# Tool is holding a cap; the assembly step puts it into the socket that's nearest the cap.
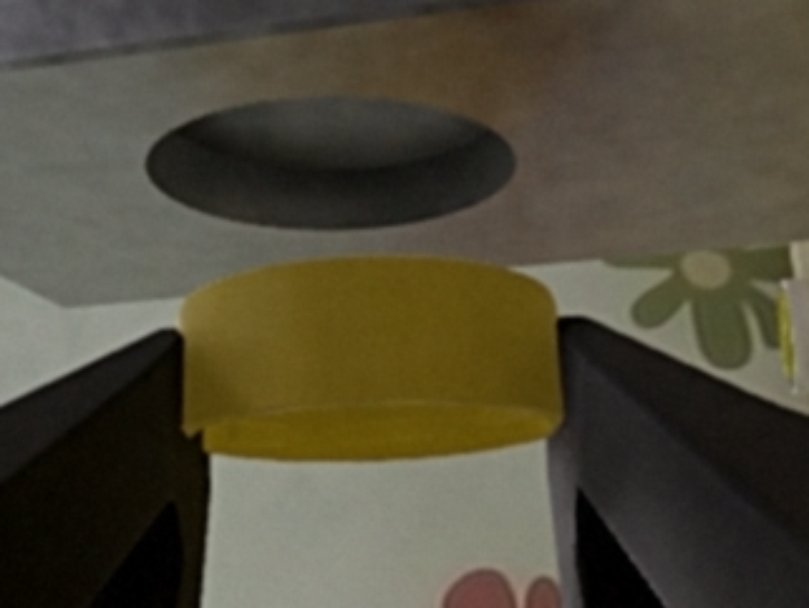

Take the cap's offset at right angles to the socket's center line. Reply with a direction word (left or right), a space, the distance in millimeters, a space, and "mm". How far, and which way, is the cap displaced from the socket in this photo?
right 3 mm
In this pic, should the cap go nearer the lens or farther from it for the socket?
Farther
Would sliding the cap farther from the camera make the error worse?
No
